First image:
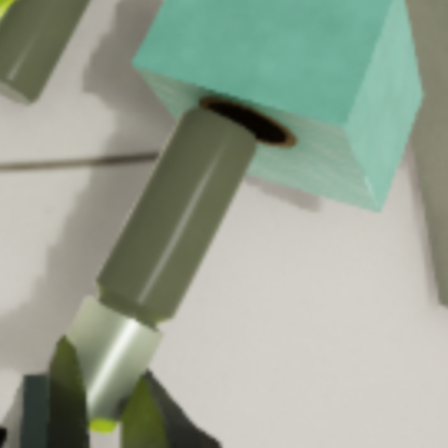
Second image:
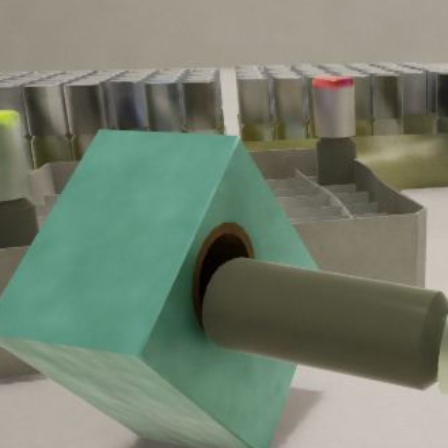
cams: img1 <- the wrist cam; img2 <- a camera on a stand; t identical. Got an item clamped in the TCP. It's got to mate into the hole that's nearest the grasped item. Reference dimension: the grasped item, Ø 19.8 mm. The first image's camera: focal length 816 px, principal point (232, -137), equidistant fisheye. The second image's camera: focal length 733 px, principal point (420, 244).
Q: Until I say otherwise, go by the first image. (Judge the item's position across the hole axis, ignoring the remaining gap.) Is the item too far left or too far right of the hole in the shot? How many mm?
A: Left, 5 mm
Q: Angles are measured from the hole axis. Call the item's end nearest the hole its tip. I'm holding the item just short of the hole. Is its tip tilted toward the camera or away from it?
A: Toward the camera.
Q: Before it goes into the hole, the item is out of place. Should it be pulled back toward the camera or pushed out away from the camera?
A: Pulled back
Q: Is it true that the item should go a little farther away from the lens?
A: No
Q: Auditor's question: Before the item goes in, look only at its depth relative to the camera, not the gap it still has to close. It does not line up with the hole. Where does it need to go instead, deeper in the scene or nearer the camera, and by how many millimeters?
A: Nearer the camera, 2 mm
